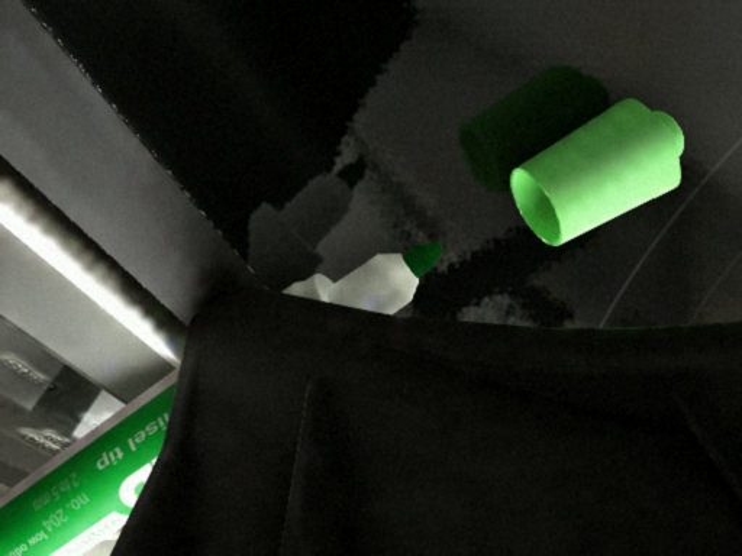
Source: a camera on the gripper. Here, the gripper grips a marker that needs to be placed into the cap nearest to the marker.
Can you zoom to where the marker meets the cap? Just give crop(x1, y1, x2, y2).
crop(290, 70, 690, 470)
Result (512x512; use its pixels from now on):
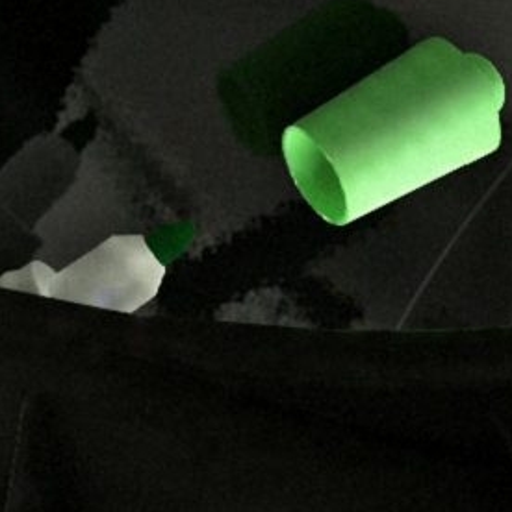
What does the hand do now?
Tilt the marker's back end 5 degrees up in the image and 16 degrees towards the camera, pivoting on its leading end. Move the marker 2.3 mm down in the image and 10.5 mm away from the camera. Then guide it straight in.
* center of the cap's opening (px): [314, 176]
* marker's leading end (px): [193, 224]
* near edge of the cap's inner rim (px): [332, 166]
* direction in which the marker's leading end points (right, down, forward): [0.80, -0.57, -0.18]
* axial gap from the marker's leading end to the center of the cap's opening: 20.4 mm
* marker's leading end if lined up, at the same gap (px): [188, 248]
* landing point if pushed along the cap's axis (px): [333, 145]
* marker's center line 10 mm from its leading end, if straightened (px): [123, 263]
